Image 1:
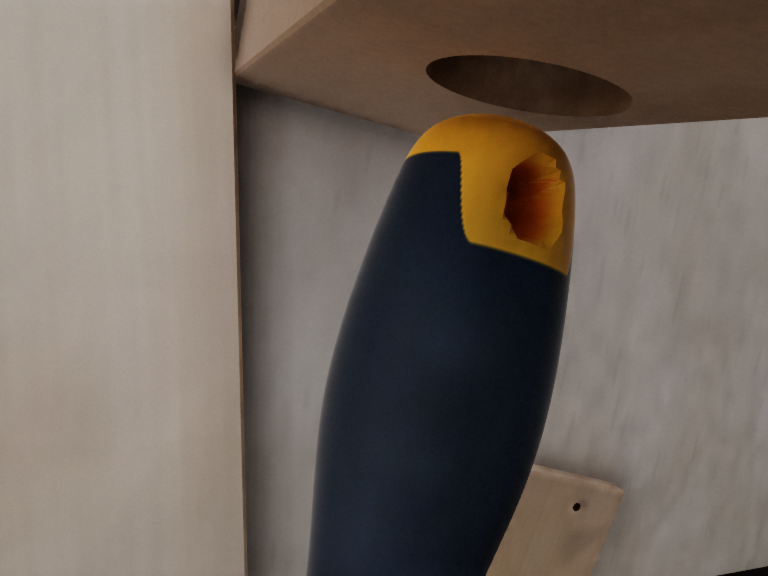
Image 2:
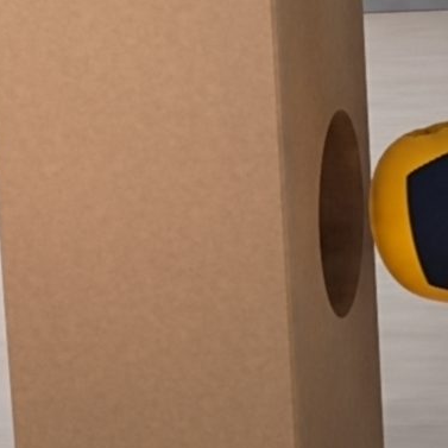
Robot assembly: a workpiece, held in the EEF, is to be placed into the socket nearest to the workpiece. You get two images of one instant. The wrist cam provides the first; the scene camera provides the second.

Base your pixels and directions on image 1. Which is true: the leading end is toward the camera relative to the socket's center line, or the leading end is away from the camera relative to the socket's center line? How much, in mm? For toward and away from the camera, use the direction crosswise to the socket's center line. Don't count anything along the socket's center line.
Toward, 0.8 mm

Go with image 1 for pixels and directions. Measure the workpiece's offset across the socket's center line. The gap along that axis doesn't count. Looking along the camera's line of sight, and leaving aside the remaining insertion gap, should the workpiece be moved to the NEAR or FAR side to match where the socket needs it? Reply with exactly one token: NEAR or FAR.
FAR

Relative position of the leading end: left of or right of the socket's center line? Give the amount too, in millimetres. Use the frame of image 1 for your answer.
Left, 2.5 mm

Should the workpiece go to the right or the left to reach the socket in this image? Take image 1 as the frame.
The right

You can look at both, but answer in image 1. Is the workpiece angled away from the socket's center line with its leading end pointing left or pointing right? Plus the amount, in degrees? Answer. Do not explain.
Right, 1°

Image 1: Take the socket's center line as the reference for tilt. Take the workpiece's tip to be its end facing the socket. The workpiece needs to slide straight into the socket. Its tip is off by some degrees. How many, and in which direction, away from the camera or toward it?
11 degrees, away from the camera.
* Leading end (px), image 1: (500, 126)
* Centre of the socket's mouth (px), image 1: (525, 89)
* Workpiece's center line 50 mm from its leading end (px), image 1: (426, 426)
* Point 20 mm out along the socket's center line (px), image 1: (497, 210)
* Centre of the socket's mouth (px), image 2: (342, 213)
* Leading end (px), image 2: (379, 221)
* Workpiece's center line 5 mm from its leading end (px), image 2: (409, 217)
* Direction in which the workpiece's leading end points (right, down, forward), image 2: [-0.87, 0.14, 0.48]
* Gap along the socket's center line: 6.7 mm
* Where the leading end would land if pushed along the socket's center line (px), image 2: (338, 221)
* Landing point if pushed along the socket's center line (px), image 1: (510, 85)
